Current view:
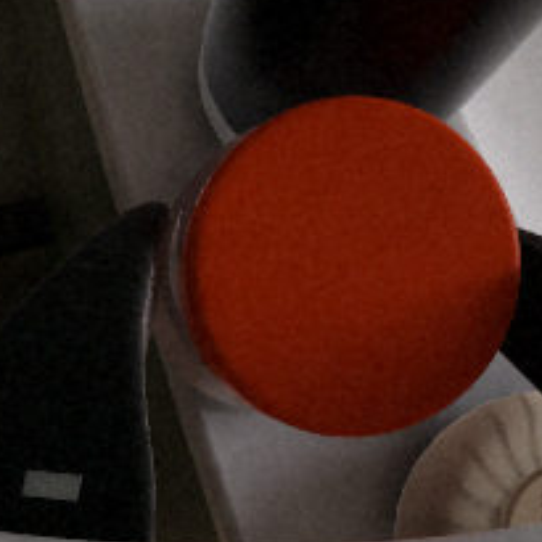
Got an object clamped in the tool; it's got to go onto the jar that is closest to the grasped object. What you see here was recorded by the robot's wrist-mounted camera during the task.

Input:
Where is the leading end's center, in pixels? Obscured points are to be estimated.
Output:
[336, 273]
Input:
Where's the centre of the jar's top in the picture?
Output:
[316, 245]
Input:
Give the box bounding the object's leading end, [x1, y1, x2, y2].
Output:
[178, 122, 480, 428]
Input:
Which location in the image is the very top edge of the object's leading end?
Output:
[326, 122]
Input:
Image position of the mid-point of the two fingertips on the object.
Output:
[320, 248]
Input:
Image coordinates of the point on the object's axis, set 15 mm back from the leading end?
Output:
[360, 263]
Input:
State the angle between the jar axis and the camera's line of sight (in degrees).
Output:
21°
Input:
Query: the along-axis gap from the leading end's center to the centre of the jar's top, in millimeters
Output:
4 mm
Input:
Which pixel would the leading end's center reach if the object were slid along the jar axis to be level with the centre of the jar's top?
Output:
[330, 277]
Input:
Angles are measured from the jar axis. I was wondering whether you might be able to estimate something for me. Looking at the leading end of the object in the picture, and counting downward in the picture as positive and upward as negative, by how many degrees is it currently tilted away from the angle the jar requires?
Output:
-7°
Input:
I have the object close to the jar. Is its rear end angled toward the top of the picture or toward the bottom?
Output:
Bottom
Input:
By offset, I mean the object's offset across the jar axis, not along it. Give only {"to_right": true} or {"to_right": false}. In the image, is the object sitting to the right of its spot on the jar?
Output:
{"to_right": true}
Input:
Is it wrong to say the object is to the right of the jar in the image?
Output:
No
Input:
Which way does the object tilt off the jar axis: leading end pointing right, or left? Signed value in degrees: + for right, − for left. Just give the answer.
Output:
+2
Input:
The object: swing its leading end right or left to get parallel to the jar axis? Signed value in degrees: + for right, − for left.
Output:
-2
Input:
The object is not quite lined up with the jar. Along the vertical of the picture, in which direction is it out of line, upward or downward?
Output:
Downward
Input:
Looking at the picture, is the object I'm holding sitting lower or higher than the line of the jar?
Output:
lower
